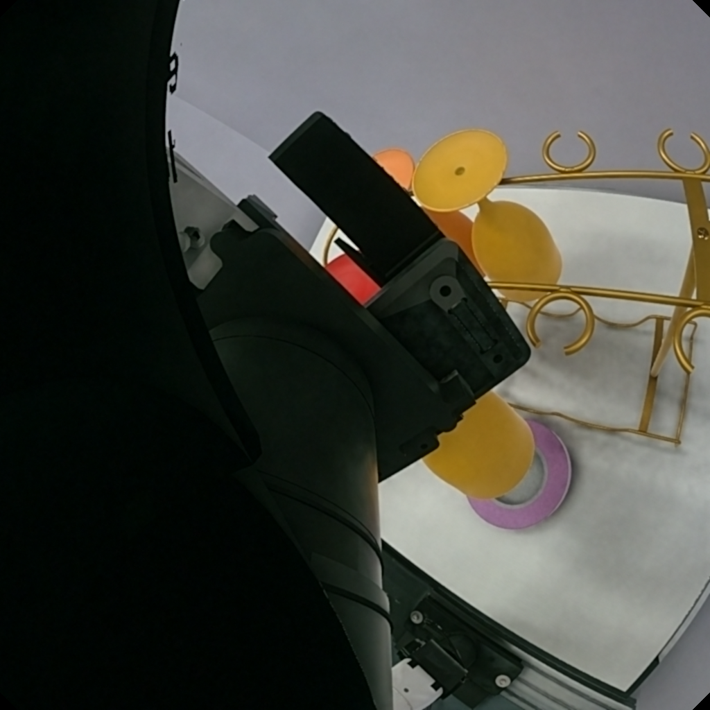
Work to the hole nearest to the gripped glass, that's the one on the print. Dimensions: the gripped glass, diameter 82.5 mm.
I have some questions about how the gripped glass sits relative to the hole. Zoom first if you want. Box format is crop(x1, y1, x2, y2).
crop(440, 320, 640, 520)
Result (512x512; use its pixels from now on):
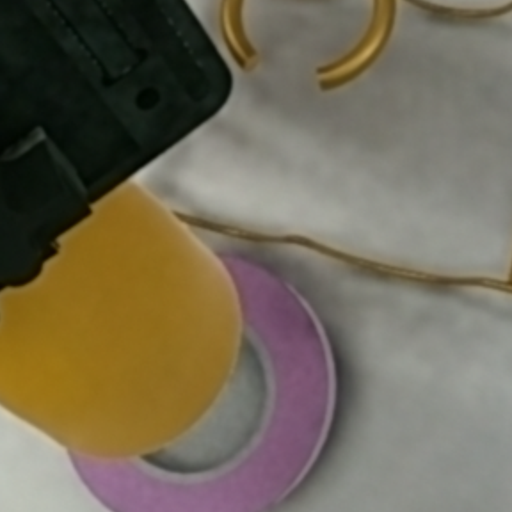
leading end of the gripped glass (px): [126, 341]
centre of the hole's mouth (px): [188, 393]
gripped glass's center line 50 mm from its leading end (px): [60, 287]
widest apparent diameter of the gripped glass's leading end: 245 px
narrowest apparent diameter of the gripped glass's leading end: 201 px
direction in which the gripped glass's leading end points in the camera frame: [0.68, 0.53, 0.51]
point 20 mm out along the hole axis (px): [178, 394]
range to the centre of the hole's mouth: 46.9 cm
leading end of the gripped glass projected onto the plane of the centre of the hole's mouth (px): [229, 357]

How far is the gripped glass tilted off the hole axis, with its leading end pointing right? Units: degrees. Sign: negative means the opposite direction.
4

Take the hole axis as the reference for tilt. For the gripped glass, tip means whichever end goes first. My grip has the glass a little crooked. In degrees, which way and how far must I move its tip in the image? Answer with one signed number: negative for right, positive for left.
4°

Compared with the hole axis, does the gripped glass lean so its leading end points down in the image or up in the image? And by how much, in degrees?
down, 16°

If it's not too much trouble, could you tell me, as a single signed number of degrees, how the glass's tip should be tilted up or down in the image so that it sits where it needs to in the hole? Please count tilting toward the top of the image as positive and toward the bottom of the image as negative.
+16°

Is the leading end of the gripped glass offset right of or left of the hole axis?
right

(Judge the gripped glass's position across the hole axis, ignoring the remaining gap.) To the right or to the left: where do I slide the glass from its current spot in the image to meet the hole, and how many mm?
To the left, 24 mm

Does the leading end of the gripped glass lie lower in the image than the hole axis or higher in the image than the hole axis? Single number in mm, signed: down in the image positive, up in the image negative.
-15
